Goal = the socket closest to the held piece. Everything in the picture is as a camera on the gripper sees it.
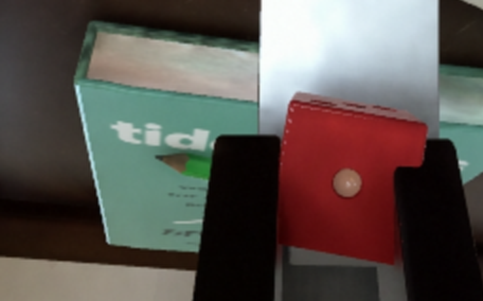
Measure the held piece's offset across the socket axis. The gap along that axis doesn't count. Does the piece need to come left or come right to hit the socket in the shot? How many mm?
Right, 0.9 mm
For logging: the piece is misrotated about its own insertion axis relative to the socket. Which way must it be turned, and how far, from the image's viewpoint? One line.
counterclockwise 9 degrees
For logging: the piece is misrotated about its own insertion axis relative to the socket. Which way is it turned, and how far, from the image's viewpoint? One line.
clockwise 9 degrees
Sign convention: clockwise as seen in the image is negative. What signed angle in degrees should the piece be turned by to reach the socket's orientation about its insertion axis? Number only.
9
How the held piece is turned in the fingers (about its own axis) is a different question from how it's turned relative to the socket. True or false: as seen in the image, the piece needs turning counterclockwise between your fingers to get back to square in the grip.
True
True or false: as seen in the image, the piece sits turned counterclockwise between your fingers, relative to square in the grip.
False
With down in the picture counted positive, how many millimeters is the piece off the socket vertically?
-7.6 mm
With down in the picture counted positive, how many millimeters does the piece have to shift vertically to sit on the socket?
7.6 mm
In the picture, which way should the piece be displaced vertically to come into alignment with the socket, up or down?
Down
